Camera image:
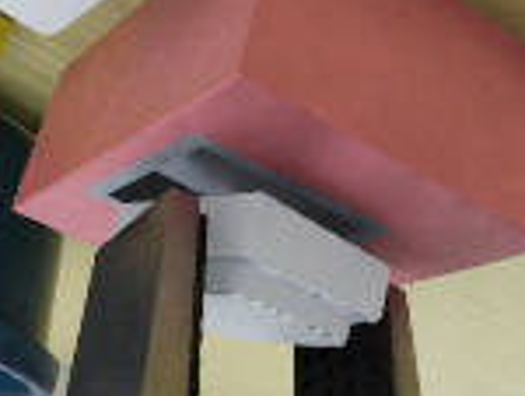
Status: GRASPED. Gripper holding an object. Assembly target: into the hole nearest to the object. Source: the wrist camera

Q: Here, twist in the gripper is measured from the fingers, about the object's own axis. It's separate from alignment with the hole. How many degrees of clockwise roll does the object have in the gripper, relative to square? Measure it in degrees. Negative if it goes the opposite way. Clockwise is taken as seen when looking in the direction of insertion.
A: 12
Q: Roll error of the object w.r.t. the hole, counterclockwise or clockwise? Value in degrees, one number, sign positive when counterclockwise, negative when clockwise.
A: -13
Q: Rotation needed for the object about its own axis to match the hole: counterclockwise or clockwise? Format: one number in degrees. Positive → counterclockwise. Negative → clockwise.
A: 13
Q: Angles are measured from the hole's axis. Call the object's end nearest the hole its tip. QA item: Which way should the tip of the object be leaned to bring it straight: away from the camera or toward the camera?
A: The tip should be leaned 4° away from the camera.
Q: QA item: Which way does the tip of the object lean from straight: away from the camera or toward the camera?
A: The tip leans 4° toward the camera.
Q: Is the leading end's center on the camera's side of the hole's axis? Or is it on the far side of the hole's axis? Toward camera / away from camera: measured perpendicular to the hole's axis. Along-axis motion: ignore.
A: camera's side
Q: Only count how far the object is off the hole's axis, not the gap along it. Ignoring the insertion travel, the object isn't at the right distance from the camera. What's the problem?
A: It's too close to the camera.
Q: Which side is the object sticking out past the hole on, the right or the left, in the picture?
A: right
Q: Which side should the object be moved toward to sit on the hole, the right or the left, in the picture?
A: left
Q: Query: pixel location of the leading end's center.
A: x=255, y=236
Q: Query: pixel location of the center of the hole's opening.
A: x=232, y=213
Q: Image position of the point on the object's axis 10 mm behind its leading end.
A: x=240, y=296
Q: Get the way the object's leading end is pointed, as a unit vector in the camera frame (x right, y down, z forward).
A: [0.22, -0.82, 0.53]
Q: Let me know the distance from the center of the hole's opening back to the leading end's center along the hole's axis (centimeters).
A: 0.47
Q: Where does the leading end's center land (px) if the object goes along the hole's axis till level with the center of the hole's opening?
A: x=261, y=210
